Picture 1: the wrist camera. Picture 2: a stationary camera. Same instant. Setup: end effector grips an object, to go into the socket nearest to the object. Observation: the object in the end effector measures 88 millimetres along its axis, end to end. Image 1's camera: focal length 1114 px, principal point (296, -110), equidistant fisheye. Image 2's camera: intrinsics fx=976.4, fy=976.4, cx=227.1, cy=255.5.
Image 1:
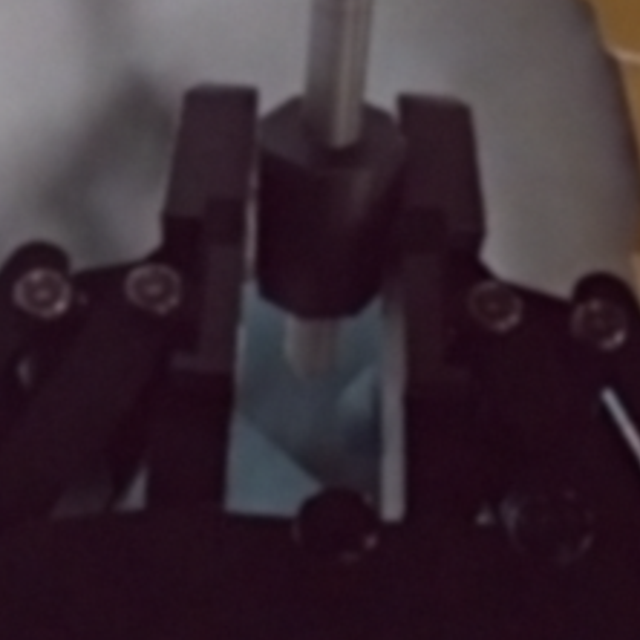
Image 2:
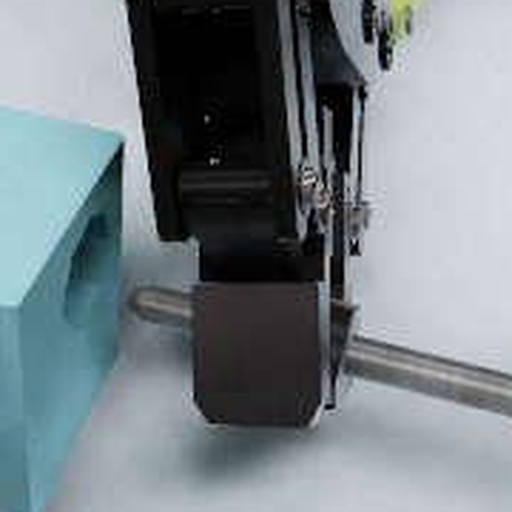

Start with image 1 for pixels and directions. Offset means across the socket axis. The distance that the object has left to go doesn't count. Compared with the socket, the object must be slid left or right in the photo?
Right
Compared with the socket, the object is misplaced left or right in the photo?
Left
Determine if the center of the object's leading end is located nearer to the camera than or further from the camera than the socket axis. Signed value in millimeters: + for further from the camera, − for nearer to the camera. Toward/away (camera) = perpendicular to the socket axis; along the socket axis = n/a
3.6
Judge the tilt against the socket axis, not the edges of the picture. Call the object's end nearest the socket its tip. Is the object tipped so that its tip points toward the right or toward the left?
Its tip points toward the left.
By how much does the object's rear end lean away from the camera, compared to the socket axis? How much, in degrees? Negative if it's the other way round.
-1.1
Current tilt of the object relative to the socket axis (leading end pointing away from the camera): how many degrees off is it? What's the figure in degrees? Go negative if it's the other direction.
1.1
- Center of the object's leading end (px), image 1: (310, 370)
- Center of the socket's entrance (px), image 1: (413, 410)
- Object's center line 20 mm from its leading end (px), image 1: (321, 243)
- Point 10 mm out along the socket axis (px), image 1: (411, 352)
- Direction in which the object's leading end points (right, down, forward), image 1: [-0.05, 0.93, 0.37]
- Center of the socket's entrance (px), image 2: (87, 273)
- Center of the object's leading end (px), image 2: (131, 298)
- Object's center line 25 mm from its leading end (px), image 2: (283, 337)
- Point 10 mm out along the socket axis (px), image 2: (152, 289)
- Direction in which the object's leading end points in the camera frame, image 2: [-0.94, -0.22, 0.27]
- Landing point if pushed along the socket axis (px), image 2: (103, 291)
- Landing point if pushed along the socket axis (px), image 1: (313, 396)
